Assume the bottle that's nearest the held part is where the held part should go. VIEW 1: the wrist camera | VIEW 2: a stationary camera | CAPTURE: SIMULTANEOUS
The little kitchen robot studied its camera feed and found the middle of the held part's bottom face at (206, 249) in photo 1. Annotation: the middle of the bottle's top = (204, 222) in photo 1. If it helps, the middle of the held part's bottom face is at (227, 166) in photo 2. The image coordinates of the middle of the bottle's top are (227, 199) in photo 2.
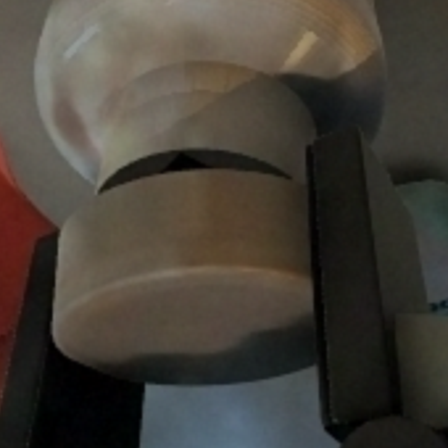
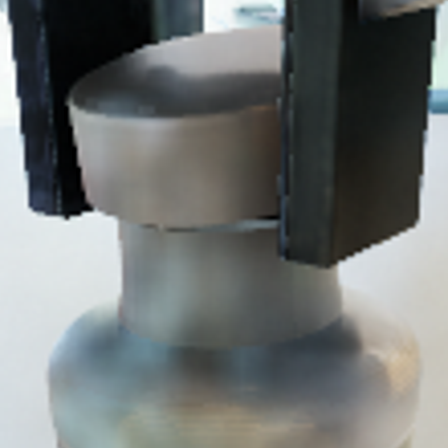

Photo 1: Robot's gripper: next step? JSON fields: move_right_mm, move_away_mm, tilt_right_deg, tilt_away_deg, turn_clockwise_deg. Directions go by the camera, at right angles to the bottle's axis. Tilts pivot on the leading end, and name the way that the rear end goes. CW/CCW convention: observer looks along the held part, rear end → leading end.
{"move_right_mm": -0.5, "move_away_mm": 0.0, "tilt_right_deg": -5, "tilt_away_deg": -7, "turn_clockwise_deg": 0}

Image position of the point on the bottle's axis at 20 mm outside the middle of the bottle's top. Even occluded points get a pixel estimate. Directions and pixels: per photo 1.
(196, 353)

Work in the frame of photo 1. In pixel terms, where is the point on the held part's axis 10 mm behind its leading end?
(208, 318)

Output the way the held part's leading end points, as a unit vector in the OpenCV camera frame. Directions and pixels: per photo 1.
[-0.05, -0.84, 0.54]

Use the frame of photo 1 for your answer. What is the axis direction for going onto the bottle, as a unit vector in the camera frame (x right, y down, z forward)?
[0.03, -0.77, 0.63]

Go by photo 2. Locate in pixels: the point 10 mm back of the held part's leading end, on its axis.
(220, 89)

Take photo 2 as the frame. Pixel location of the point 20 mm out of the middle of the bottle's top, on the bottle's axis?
(224, 40)

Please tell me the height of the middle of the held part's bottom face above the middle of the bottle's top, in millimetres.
4 mm

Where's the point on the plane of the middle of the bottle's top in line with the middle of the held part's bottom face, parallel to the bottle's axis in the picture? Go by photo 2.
(228, 200)

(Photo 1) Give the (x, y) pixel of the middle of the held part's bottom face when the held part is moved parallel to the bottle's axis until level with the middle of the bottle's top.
(207, 222)
